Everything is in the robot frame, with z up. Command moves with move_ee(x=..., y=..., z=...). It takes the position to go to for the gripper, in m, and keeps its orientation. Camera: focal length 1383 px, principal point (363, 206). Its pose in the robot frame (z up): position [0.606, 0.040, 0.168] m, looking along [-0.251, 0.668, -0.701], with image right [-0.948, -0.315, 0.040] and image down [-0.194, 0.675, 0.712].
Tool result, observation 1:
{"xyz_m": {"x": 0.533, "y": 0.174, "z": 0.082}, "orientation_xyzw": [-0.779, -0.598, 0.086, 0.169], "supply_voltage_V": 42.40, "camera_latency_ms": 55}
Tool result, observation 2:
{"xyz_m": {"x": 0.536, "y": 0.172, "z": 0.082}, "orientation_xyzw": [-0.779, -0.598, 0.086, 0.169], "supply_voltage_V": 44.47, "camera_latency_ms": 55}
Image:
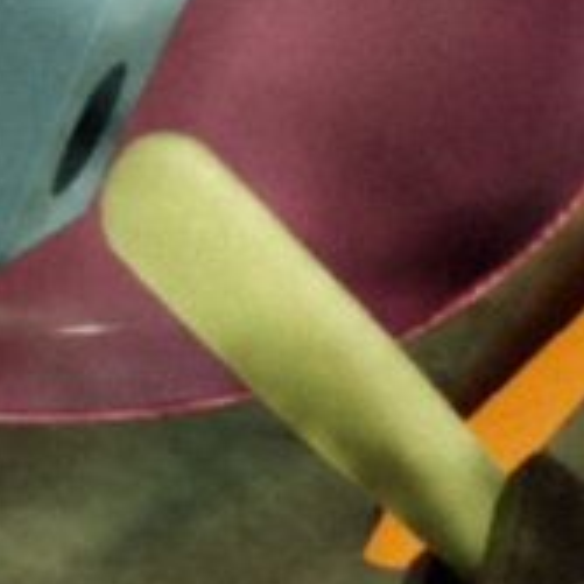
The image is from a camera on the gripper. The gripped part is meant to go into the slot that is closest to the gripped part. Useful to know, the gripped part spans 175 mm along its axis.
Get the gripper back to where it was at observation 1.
move_ee(x=0.533, y=0.174, z=0.082)
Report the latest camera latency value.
55 ms
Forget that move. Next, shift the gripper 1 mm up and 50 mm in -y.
move_ee(x=0.536, y=0.122, z=0.083)
